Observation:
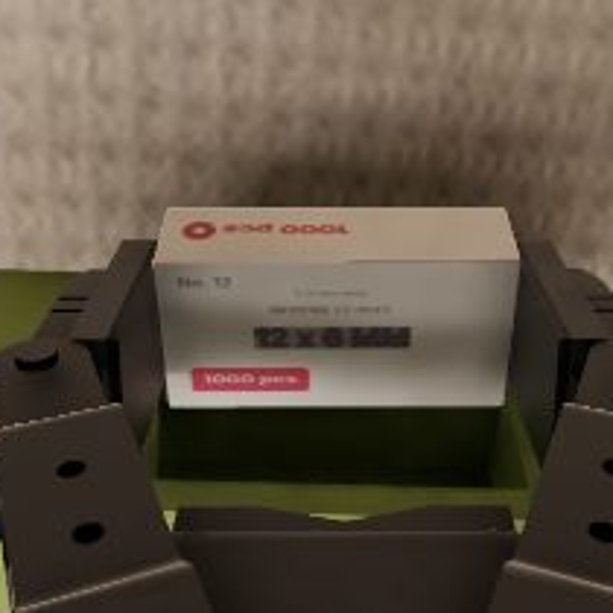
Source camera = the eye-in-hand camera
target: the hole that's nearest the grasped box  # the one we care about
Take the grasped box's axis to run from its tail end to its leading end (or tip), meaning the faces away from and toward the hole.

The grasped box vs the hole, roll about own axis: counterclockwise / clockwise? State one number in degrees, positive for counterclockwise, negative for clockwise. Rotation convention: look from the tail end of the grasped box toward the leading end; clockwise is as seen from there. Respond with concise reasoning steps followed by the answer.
Across its leading end, its midline runs from [174, 376] to [496, 375]
Matched to the hole, that would run from [174, 379] to [495, 372]
So it's rolled about 1° clockwise
Final answer: -1
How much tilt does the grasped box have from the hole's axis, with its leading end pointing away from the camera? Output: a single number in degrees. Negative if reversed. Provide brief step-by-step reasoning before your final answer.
If it were straight, the grasped box would be seen about 47° from end-on
It's seen about 47° from end-on
Its tail end leans 47 - 47 = 0°
Final answer: 0
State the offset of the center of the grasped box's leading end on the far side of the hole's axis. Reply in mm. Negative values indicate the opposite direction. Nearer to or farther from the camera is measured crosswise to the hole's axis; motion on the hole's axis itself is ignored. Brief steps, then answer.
Leading end at [335, 375], hole at [334, 434]
Gap along the axis ≈ 3.2 mm
Pushed straight in, it lands at [334, 390]
Its miss has a component of 44.4 px farther from the camera
Scale that way ≈ 4.36 px/mm
Offset = 44.4 / 4.36 = 10.2 mm
Final answer: +10.2
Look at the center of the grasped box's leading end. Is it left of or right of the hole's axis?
Left
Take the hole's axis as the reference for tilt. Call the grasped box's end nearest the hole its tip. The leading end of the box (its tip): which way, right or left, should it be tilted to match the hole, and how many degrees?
Left, 4°
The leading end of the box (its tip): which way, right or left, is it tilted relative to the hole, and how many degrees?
Right, 4°
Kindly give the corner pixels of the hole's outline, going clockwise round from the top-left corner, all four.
[157, 384], [504, 396], [529, 489], [139, 479]
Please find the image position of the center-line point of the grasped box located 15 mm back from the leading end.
[336, 307]
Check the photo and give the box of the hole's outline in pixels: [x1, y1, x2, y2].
[139, 384, 529, 489]
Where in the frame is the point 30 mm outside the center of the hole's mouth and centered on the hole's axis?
[350, 288]
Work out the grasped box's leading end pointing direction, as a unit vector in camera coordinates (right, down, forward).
[0.00, 0.87, 0.49]
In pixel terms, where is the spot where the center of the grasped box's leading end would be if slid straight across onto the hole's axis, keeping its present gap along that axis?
[336, 420]
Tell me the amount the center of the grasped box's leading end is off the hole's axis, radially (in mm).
10.2
